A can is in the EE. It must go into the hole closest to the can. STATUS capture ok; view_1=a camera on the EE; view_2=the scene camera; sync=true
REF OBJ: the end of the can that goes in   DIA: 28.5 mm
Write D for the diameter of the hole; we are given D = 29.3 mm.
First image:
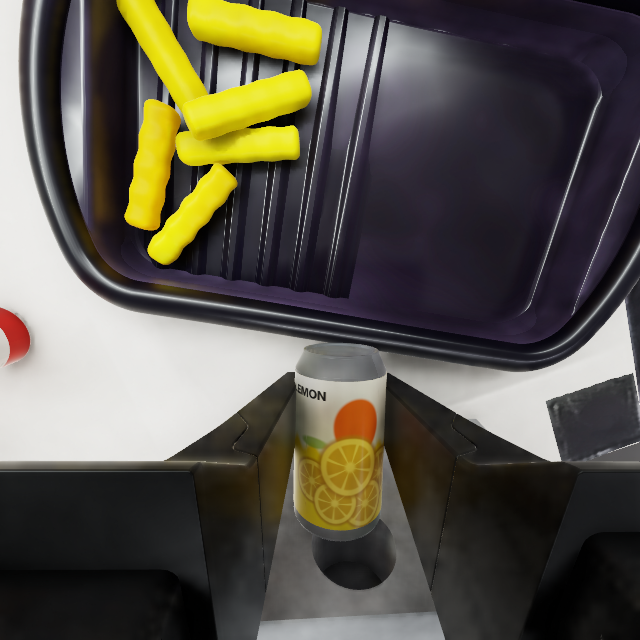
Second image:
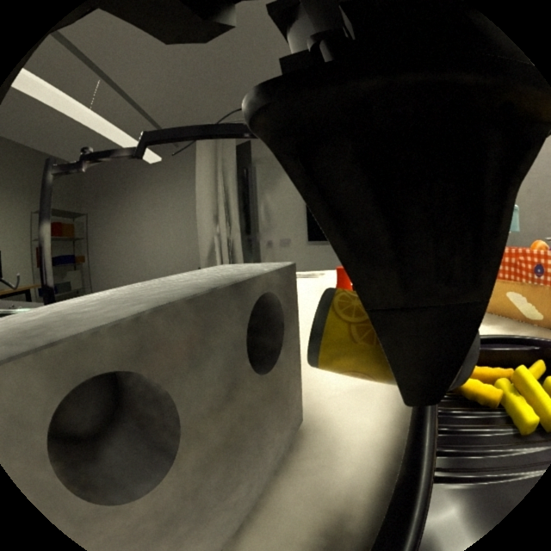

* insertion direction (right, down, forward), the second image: [-0.91, 0.01, 0.41]
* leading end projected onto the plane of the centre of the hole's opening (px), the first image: (335, 548)
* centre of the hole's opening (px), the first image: (353, 543)
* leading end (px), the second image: (319, 326)
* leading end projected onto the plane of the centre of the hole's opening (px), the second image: (275, 323)
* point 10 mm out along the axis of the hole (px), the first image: (354, 519)
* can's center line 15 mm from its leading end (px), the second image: (362, 335)
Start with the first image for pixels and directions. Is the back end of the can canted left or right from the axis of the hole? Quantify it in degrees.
left, 1°
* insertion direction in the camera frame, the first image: [-0.01, 0.97, 0.26]
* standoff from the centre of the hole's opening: 17 mm
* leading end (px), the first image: (336, 508)
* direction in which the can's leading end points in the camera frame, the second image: [-0.90, -0.16, 0.40]
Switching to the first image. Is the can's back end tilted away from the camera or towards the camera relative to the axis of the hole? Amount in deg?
away, 10°
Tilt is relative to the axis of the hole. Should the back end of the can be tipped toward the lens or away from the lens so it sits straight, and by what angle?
Toward the lens, 10°
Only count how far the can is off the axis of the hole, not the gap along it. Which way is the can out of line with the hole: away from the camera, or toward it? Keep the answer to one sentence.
It is out of line toward the camera.
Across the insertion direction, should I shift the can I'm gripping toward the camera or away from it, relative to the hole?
I should shift it away from the camera.
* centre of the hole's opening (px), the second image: (268, 333)
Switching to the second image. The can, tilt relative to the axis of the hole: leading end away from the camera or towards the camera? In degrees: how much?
towards, 3°
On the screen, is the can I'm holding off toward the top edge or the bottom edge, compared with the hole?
top
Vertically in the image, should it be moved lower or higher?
Lower
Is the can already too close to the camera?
No
